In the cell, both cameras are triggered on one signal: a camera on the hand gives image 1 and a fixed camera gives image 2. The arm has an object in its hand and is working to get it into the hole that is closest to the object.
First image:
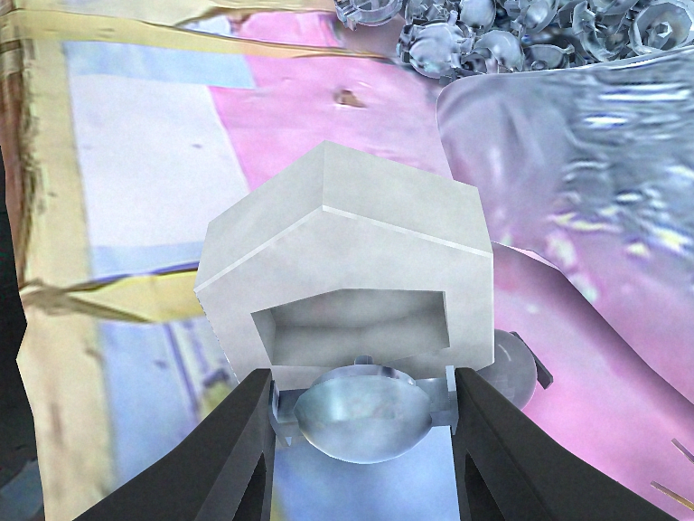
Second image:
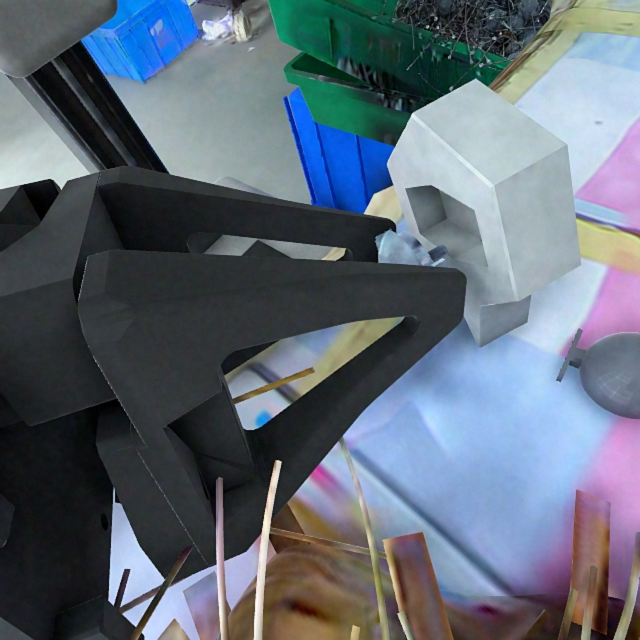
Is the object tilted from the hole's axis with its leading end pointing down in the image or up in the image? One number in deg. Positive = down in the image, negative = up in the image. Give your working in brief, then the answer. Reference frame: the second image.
Leading end at (444,249)
10 mm back along its center line: (413,268)
If it were straight, that would be at (413,267)
The difference has a component of 1.3 px down in the image
At about 3.67 px/mm, that's 1.3 / 3.67 = 0.4 mm
Its rear end leans asin(0.4 / 10) = 2° that way, so its leading end points up in the image
Answer: -2

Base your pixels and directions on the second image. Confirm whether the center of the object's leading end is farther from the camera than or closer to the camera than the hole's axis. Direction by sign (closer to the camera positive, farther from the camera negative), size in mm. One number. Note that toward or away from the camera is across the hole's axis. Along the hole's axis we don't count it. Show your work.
The second image: leading end at (444,249), hole at (442,224)
The first image: leading end at (364,360), hole at (353,330)
Let g be the gap along the axis, d the offset away from the second image's camera, and s the offset downward in the second image
s ≈ 6.2 mm
In the second image it looks 2.6 mm out along the axis: 0.92 g + 0.39 d - 0.01 s = 2.6
In the first image it looks 2.0 mm across the axis (right is positive): -0.8 d + 0.6 s = 2.0
Solving: g = 2.0 mm, d = 2.1 mm
Answer: -2.1

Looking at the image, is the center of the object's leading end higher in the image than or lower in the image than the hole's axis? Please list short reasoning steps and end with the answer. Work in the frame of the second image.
Leading end at (444,249), hole at (442,224)
Gap along the axis ≈ 2.0 mm
Pushed straight in, it lands at (450,245)
Its miss has a component of 23.0 px down in the image
Scale that way ≈ 3.69 px/mm
Offset = 23.0 / 3.69 = 6.2 mm
Answer: lower

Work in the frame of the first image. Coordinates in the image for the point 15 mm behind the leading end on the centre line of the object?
(364,434)

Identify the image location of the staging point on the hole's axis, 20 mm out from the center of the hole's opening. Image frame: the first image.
(354,428)

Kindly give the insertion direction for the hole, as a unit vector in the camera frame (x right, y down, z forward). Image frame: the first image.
[0.00, -0.70, 0.72]

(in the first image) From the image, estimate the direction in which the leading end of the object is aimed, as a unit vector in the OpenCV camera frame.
[0.01, -0.73, 0.68]

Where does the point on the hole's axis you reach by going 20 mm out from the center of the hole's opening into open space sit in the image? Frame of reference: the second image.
(378,260)

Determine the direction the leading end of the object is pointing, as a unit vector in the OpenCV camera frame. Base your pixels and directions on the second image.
[0.85, -0.52, 0.01]

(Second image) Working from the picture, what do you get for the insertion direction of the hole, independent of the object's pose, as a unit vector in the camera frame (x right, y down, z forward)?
[0.87, -0.49, 0.05]

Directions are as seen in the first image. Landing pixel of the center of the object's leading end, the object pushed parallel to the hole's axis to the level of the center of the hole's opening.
(363,351)

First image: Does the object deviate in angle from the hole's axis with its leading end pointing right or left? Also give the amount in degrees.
right, 1°
